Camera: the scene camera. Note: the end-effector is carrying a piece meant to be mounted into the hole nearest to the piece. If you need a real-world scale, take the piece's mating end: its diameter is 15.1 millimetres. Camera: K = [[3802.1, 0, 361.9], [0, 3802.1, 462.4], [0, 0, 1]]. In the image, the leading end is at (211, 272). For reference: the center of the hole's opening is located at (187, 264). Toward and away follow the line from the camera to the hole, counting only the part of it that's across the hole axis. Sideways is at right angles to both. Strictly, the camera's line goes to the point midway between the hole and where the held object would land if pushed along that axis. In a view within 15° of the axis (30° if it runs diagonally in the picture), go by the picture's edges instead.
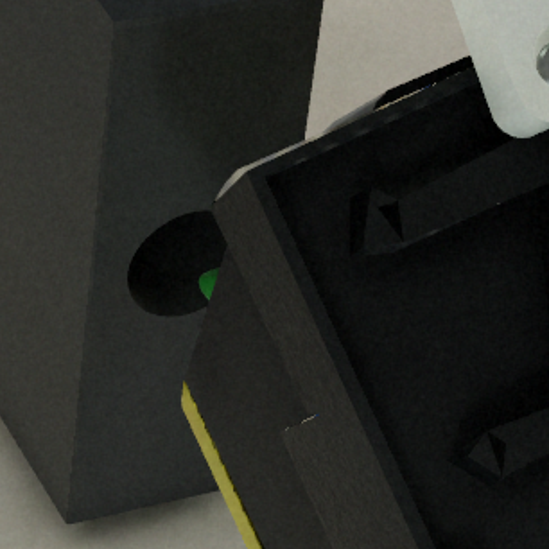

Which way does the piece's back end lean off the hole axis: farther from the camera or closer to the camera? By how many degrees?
3 degrees closer

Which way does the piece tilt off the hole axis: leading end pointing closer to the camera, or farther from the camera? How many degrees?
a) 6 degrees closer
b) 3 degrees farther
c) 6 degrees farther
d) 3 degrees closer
b

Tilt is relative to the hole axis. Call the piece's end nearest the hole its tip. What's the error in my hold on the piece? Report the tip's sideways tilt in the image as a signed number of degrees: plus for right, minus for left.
-11°

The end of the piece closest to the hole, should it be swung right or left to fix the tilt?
It should be swung right.

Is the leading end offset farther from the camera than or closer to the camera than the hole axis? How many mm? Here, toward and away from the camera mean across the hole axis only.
2.8 mm closer

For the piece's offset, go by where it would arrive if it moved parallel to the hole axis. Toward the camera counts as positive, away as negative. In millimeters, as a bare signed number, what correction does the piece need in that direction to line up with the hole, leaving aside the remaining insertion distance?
-2.8
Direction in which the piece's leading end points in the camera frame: [-0.57, -0.48, 0.67]
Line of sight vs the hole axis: 46 degrees
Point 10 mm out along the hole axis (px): (220, 311)
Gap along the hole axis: 6.4 mm
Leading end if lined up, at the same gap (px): (208, 294)
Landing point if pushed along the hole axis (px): (190, 242)
